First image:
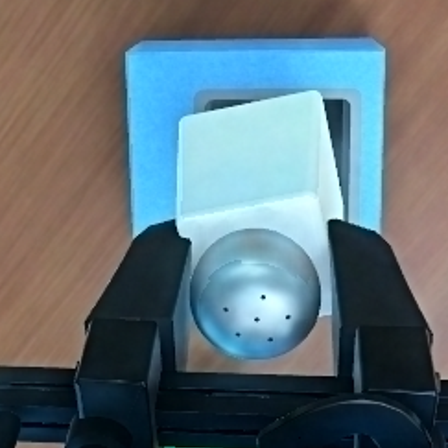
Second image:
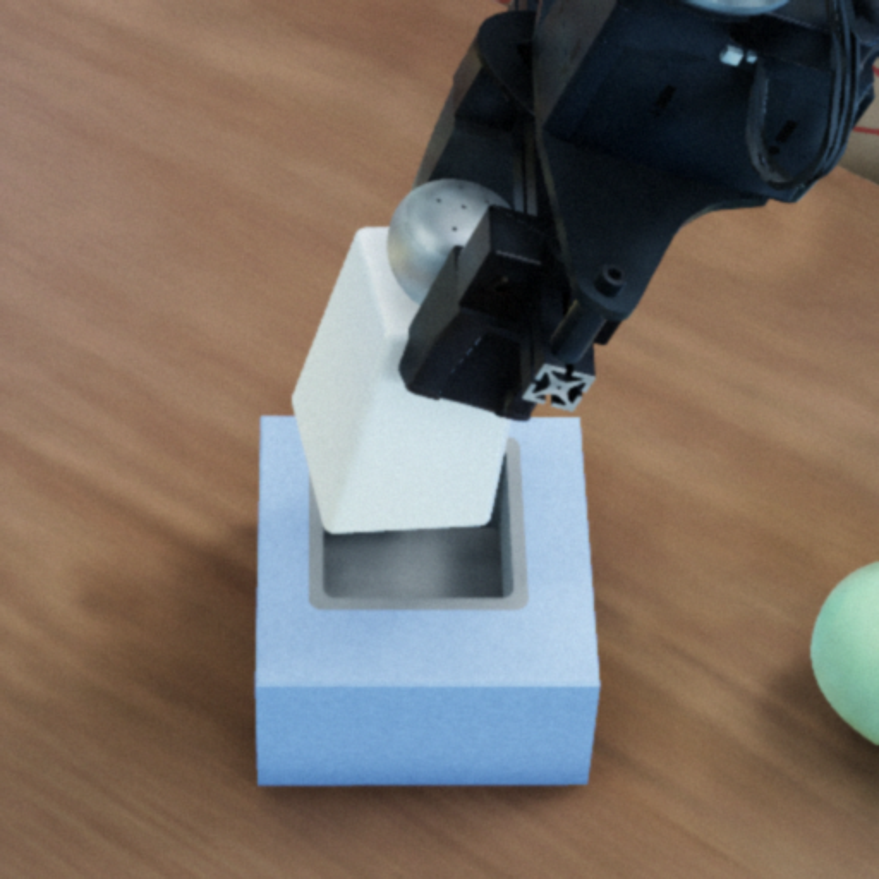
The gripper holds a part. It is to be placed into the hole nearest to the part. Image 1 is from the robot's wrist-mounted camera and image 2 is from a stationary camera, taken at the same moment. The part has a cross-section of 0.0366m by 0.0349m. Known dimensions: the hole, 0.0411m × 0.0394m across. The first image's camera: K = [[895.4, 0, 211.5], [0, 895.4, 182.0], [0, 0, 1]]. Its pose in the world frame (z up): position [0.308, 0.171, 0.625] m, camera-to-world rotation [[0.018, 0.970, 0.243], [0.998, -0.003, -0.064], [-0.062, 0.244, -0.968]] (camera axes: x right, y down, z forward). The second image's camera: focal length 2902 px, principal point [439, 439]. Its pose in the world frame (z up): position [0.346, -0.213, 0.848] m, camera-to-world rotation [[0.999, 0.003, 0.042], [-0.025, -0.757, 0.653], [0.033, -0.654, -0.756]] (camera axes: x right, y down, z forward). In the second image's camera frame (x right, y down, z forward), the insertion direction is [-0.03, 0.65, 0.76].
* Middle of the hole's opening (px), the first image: [277, 167]
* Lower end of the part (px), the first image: [262, 164]
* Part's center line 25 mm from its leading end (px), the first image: [261, 205]
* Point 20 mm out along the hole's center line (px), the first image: [278, 184]
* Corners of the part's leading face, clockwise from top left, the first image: [177, 116], [320, 87], [344, 210], [209, 235]
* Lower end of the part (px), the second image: [388, 461]
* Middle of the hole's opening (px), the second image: [416, 520]
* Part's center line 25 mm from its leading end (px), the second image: [412, 381]
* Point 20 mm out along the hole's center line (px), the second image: [419, 459]
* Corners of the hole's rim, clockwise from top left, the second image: [323, 446], [506, 447], [514, 598], [323, 598]
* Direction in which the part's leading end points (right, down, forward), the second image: [-0.20, 0.64, 0.74]
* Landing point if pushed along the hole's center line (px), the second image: [386, 535]
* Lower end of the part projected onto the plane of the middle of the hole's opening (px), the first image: [263, 145]
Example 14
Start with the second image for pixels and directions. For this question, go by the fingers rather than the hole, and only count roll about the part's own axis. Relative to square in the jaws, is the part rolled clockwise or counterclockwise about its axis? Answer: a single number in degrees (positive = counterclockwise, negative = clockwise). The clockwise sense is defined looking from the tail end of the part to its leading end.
12.2
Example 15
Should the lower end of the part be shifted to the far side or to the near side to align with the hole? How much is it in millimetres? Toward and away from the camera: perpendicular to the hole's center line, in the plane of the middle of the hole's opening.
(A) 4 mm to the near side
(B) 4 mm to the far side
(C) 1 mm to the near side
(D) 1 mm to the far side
B
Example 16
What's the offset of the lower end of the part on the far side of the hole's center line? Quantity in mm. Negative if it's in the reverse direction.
-4
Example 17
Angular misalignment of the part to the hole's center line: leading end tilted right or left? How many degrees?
9.8° left
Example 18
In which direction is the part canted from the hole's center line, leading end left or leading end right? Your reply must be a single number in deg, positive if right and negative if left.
-9.8
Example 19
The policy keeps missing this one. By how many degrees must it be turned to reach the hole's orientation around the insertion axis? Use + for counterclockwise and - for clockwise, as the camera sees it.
-11.7°
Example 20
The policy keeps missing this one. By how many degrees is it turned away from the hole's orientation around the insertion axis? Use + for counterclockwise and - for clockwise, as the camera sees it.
11.7°
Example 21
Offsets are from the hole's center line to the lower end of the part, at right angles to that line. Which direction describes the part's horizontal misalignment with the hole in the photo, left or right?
Left
